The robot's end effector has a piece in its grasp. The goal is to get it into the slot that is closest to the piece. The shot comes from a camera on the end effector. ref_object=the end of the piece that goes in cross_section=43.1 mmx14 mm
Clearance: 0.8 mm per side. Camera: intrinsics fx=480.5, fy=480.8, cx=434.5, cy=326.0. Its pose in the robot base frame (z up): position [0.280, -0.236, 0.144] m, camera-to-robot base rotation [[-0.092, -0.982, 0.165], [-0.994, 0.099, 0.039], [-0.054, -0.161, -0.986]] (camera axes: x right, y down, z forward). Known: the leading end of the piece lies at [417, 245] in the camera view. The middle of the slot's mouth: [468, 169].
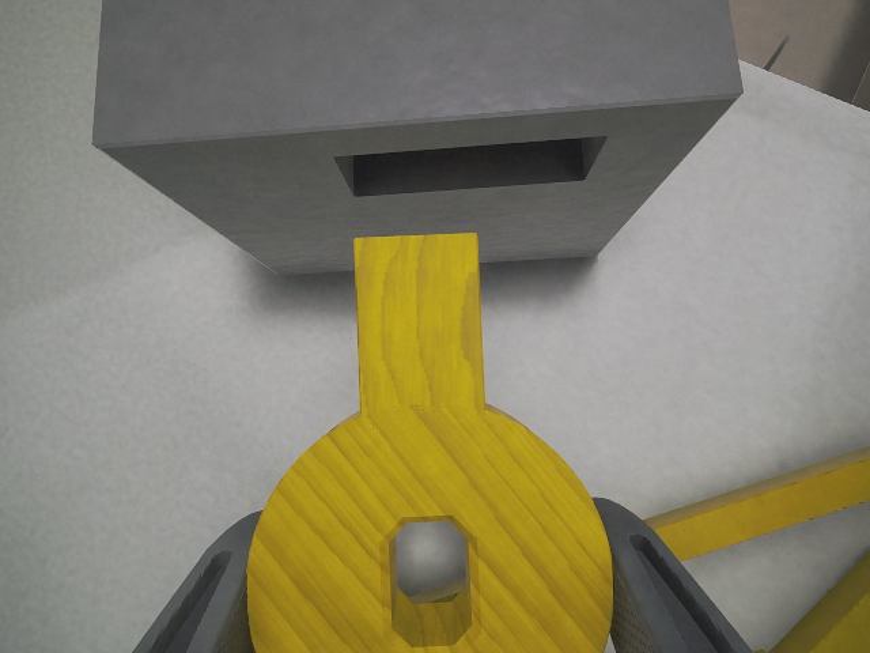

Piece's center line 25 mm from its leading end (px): [423, 402]
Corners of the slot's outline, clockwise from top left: [332, 156], [608, 135], [584, 180], [354, 197]
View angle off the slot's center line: 63°
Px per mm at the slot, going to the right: 5.6
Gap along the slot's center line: 15.9 mm
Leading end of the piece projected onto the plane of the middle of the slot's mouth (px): [413, 152]

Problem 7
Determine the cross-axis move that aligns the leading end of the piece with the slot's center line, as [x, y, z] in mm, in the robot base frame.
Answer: [-0.4, -9.2, -7.2]

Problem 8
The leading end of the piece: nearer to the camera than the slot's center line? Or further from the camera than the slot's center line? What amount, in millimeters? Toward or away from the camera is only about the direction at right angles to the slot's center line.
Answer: 7.1 mm nearer

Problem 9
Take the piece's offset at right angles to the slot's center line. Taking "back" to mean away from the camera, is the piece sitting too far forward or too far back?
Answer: too far forward

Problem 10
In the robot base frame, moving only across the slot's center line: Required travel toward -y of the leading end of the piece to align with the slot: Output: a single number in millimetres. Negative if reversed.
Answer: 9.2

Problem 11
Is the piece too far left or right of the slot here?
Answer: left

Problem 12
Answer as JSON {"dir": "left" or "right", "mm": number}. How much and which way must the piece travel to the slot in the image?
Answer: {"dir": "right", "mm": 9.3}

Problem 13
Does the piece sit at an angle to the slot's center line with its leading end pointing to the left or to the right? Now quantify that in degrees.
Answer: 1° right

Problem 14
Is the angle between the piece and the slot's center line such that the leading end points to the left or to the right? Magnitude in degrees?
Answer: 1° right

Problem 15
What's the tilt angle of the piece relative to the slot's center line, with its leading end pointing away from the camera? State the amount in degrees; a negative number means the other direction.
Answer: -7

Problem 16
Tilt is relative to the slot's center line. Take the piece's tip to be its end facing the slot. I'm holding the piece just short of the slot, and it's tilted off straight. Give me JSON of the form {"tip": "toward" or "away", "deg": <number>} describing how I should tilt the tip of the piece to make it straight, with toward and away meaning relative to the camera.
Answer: {"tip": "away", "deg": 7}

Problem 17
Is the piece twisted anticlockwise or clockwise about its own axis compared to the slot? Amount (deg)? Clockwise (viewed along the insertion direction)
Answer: 3° clockwise
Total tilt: 7°
